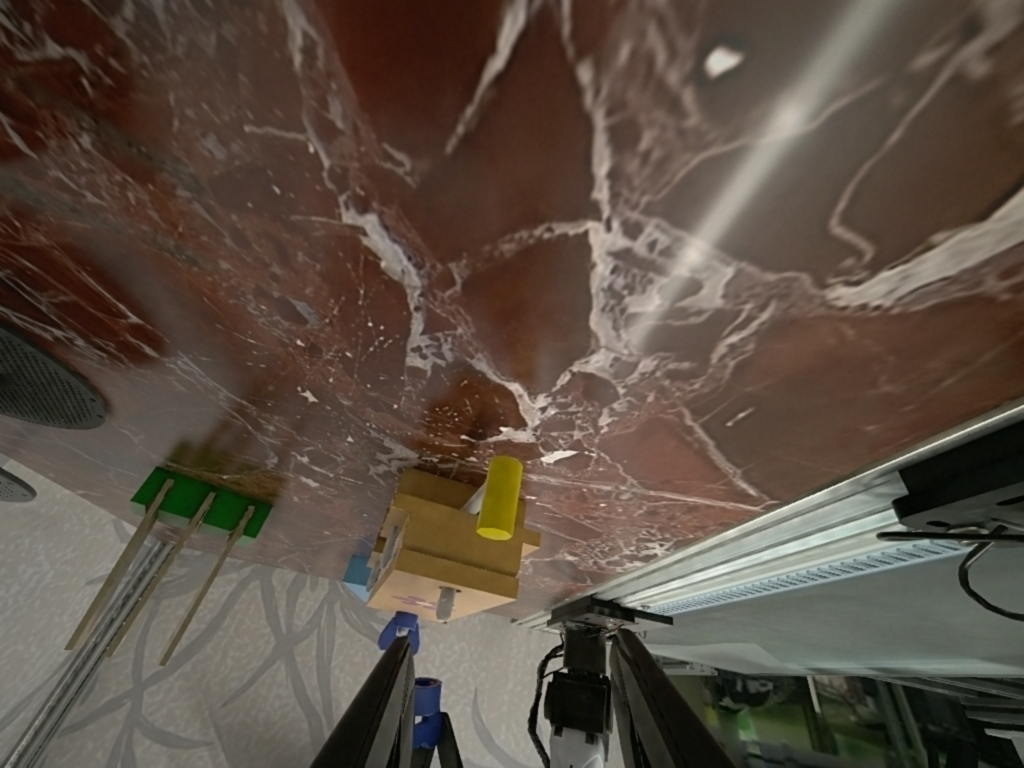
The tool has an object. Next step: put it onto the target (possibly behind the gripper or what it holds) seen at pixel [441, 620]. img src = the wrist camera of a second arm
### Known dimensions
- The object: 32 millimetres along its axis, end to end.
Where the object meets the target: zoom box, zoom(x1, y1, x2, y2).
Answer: zoom(320, 570, 510, 760)
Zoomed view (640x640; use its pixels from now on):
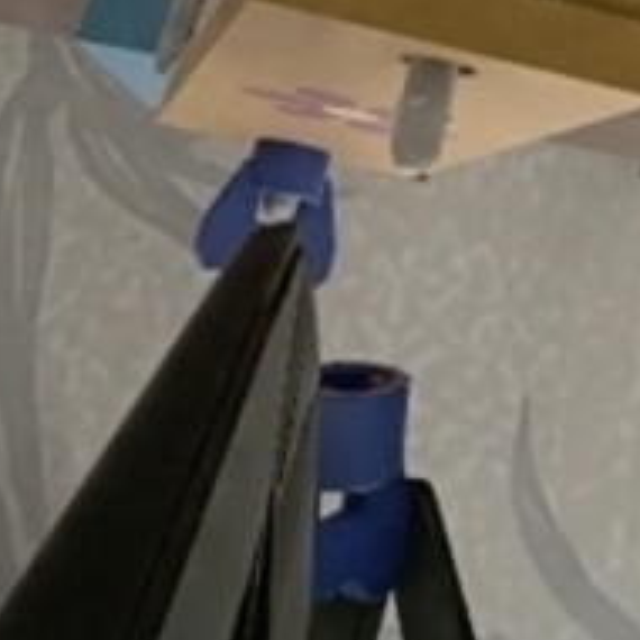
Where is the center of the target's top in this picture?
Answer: [410, 171]
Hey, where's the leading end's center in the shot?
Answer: [345, 376]
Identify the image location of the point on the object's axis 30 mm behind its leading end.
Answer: [320, 611]
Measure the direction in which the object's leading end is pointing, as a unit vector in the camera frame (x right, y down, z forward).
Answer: [0.04, -0.91, 0.41]
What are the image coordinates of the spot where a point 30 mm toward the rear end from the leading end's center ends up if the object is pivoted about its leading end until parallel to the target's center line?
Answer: [288, 622]
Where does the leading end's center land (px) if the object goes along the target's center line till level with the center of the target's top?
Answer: [393, 169]
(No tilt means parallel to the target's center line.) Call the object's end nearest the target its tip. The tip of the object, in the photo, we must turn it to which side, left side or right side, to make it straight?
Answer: right
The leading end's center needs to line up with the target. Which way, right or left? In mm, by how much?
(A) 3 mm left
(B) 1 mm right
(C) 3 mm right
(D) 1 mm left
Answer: C
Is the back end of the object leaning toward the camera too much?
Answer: No
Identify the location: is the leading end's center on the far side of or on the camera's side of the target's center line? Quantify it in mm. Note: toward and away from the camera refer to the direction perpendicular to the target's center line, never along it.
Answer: Hard to tell from this view: somewhere between 9 mm to the camera's side and 12 mm to the far side. A closer look or another angle would help.
